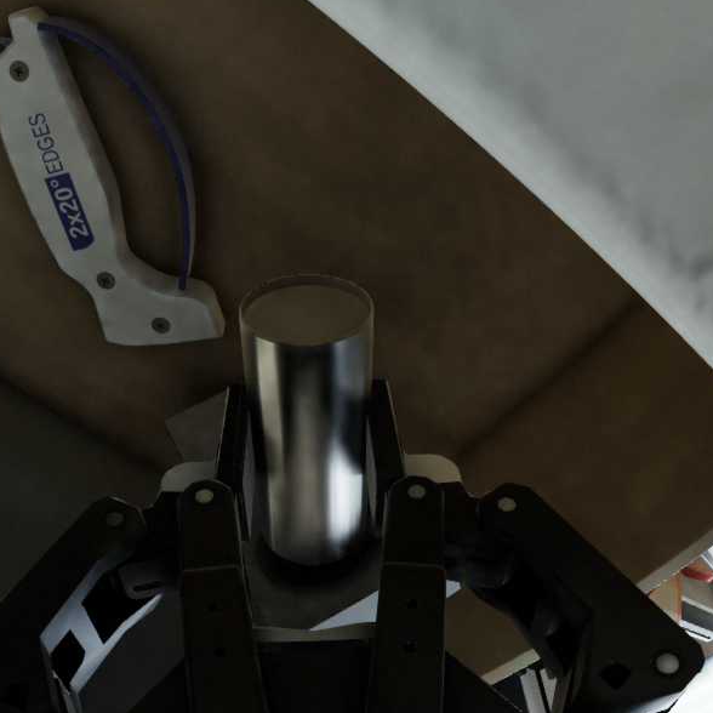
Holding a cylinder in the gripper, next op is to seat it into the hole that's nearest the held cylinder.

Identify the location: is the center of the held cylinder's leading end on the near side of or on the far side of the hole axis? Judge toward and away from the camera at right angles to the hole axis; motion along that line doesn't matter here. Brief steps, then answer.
Leading end at (313, 524), hole at (317, 539)
Gap along the axis ≈ 5.0 mm
Pushed straight in, it lands at (318, 534)
Its miss has a component of 4.7 px to the far side
Scale that way ≈ 2.48 px/mm
Offset = 4.7 / 2.48 = 1.9 mm
Answer: far side

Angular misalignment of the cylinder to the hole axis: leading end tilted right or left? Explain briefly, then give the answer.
Leading end at (313, 524)
50 mm back along its center line: (309, 398)
If it were straight, that would be at (261, 406)
The difference has a component of 46.5 px right
At about 3.95 px/mm, that's 46.5 / 3.95 = 11.8 mm
Its rear end leans asin(11.8 / 50) = 14° that way, so its leading end points left
Answer: left

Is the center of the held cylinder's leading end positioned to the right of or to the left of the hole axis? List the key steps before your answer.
Leading end at (313, 524), hole at (317, 539)
Gap along the axis ≈ 5.0 mm
Pushed straight in, it lands at (318, 534)
Its miss has a component of 2.9 px right
Scale that way ≈ 3.3 px/mm
Offset = 2.9 / 3.3 = 0.9 mm
Answer: right
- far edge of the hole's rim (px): (300, 502)
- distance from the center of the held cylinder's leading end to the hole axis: 2.1 mm
